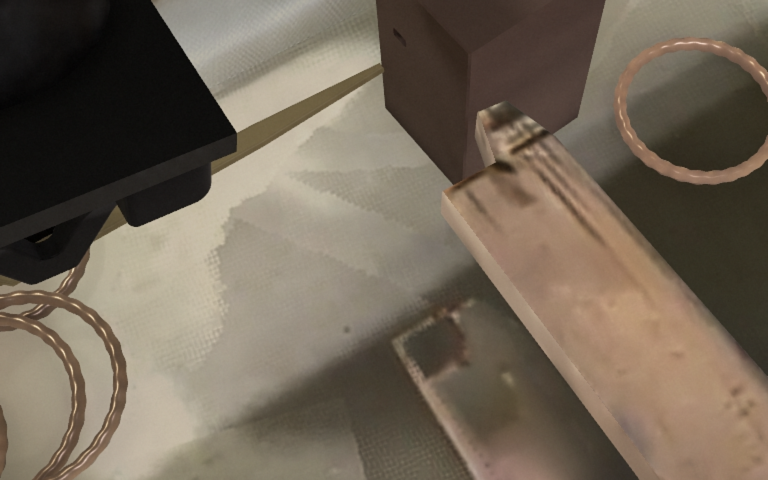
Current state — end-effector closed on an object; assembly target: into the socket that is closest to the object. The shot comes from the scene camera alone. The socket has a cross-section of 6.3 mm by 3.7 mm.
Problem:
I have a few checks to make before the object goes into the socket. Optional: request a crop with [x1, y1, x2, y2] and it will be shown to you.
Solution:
[290, 0, 440, 150]
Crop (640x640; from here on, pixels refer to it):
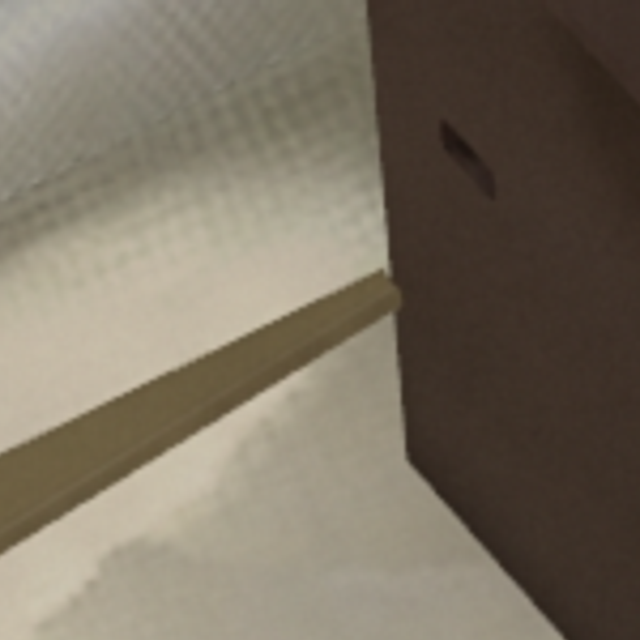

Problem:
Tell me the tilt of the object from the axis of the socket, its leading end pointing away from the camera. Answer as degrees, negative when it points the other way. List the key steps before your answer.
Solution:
If it were straight, the object would be seen about 72° from end-on
It's seen about 75° from end-on
Its rear end leans 75 - 72 = 3° further from the camera, so its leading end points nearer to the camera
So: -3

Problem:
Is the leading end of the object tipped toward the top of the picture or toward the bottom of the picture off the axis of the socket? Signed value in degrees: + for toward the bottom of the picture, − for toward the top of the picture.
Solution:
4

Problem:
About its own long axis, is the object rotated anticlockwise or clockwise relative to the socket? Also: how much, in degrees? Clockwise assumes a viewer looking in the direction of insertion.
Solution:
anticlockwise, 1°

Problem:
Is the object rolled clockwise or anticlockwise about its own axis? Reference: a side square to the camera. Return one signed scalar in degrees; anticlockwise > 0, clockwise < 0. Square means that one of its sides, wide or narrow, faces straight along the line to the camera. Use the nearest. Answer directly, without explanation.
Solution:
33
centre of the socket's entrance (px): (468, 160)
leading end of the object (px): (392, 287)
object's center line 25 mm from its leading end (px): (79, 459)
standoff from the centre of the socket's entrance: 9.1 mm
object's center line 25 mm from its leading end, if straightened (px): (93, 478)
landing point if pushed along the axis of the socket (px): (499, 218)
